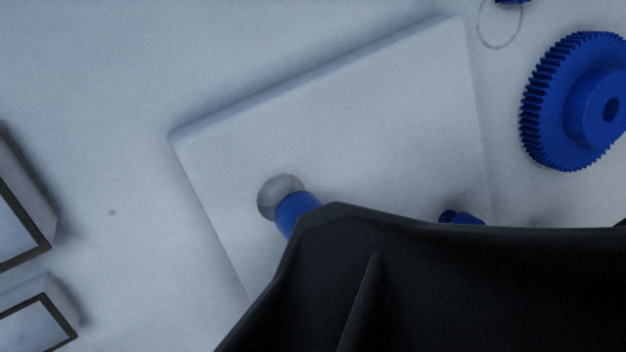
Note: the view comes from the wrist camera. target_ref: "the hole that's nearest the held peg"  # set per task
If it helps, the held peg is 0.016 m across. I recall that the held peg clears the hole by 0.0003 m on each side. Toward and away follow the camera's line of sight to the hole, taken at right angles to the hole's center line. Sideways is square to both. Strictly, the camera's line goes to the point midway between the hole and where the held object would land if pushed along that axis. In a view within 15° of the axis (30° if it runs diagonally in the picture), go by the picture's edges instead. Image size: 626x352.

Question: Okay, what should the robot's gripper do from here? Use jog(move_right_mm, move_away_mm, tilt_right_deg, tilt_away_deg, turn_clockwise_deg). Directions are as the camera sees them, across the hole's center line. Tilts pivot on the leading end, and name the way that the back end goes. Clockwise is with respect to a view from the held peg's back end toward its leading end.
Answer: jog(-0.3, -3.6, 0, 3, 0)
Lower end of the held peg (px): [298, 214]
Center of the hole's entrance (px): [281, 198]
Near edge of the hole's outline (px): [265, 181]
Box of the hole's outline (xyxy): [257, 174, 305, 222]
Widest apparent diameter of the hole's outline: 52 px
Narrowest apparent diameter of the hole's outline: 45 px
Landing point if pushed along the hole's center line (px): [289, 204]
